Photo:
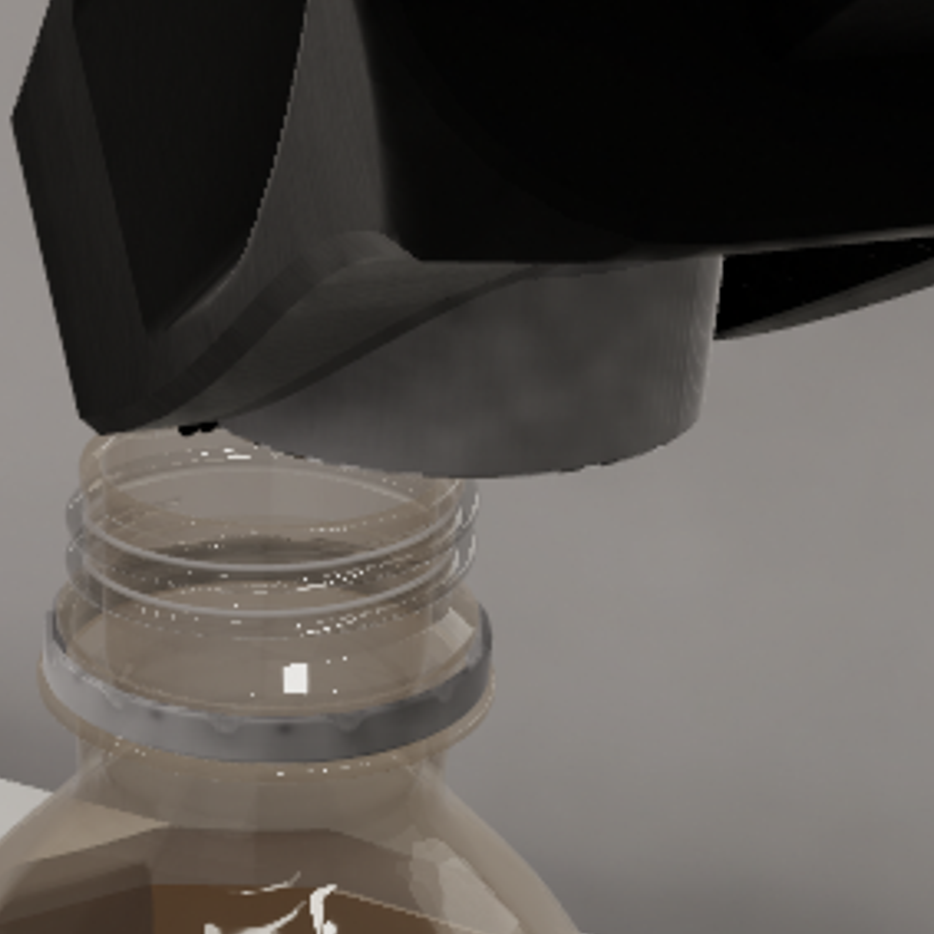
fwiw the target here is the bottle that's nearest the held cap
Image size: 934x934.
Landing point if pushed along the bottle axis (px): (426, 535)
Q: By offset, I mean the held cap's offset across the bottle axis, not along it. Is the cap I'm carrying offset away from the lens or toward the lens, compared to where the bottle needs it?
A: It's offset toward the lens.
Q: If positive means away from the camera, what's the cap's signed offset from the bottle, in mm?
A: -12.7 mm
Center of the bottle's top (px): (268, 455)
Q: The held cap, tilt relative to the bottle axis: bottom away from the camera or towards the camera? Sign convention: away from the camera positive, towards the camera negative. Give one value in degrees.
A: -1
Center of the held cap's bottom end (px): (435, 388)
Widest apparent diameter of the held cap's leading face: 525 px
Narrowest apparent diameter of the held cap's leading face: 169 px
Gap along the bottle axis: 9.4 mm
